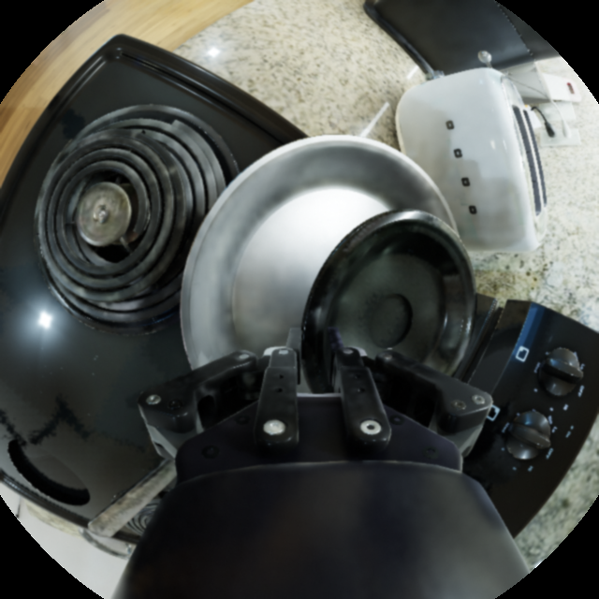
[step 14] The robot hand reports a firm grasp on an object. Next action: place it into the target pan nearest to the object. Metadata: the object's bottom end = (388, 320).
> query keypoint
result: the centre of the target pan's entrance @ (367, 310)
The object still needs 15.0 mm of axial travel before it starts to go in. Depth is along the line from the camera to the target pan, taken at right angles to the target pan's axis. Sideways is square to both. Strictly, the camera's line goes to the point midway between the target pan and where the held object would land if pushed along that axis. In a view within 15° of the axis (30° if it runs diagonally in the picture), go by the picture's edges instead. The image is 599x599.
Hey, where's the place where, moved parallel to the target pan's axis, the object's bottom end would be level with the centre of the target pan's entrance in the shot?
(378, 315)
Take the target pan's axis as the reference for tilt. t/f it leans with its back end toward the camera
true
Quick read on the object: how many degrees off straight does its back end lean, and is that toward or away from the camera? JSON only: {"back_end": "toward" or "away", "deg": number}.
{"back_end": "toward", "deg": 6.1}
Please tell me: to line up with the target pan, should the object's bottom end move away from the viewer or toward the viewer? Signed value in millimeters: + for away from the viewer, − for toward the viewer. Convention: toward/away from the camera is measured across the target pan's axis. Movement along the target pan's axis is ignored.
-15.8
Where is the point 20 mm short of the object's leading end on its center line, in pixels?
(402, 327)
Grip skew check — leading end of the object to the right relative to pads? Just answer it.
No
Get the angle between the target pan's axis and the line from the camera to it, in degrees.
41.1
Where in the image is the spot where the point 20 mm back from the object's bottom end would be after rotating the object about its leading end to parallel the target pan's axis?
(403, 327)
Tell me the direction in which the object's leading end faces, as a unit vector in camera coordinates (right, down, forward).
[-0.27, -0.20, 0.94]
